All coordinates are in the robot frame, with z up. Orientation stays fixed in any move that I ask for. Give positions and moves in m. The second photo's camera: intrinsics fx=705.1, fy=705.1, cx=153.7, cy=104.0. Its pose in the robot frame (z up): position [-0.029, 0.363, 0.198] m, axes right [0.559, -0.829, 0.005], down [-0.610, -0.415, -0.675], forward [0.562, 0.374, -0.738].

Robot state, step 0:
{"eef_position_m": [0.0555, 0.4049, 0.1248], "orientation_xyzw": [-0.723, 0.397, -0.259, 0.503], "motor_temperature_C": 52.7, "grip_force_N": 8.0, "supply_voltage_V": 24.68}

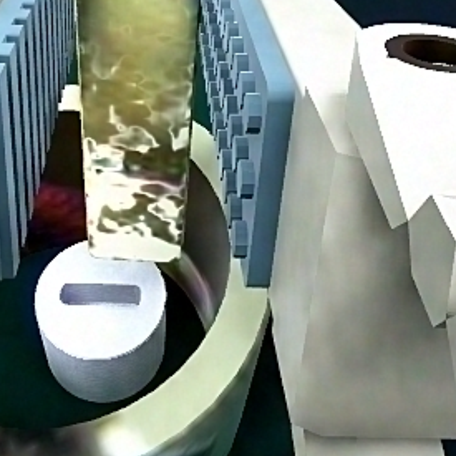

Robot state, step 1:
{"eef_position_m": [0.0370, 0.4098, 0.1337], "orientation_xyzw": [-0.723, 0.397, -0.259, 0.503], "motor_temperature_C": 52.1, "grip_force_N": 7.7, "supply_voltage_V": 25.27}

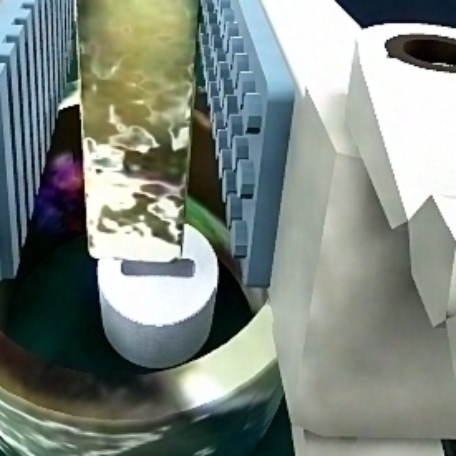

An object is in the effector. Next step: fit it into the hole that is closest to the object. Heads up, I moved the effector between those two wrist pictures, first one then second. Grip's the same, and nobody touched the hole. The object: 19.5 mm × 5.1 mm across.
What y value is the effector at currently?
0.4098 m
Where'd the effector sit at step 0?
[0.0555, 0.4049, 0.1248]
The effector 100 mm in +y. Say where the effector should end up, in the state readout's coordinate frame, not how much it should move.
[0.0370, 0.5098, 0.1337]
